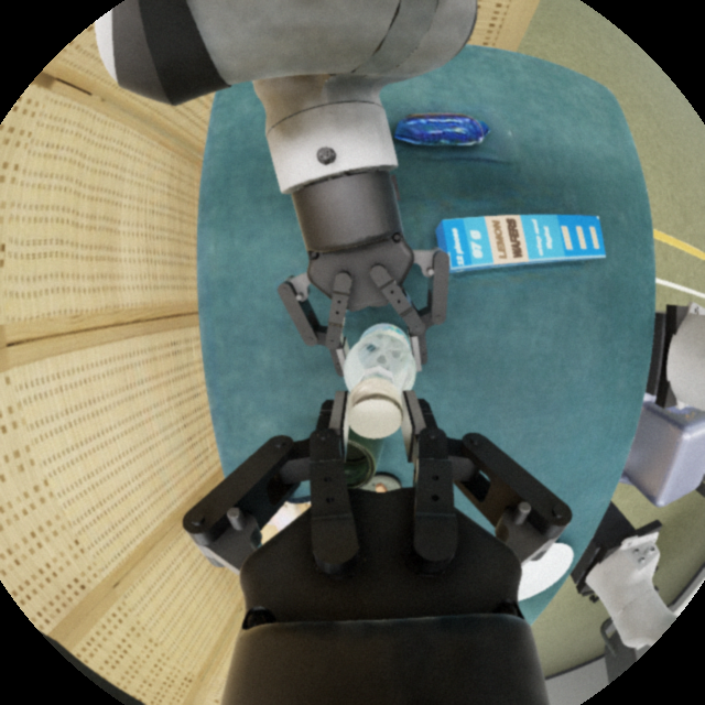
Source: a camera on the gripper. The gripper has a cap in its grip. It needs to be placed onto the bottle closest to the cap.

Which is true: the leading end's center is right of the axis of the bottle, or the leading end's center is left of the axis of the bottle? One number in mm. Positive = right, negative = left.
0.0

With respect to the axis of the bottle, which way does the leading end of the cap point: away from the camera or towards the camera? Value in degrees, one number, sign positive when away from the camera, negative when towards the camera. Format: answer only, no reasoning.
-16

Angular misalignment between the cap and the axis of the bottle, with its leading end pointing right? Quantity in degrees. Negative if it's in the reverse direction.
-9

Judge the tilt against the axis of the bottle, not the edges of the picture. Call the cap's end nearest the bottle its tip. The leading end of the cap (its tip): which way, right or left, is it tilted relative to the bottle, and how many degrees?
Left, 9°

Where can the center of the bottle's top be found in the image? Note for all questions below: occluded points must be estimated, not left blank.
(376, 390)

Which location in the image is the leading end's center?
(374, 398)

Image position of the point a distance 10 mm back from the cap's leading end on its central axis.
(375, 409)

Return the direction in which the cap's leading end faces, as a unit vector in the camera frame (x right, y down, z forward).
[0.03, -0.48, 0.88]

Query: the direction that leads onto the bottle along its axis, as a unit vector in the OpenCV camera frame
[0.14, -0.19, 0.97]

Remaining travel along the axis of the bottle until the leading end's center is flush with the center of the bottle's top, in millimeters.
14.8 mm

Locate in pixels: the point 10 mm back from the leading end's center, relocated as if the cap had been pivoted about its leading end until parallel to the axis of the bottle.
(373, 405)

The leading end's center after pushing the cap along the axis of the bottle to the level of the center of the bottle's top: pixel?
(376, 390)

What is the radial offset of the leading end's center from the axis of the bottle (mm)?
0.2
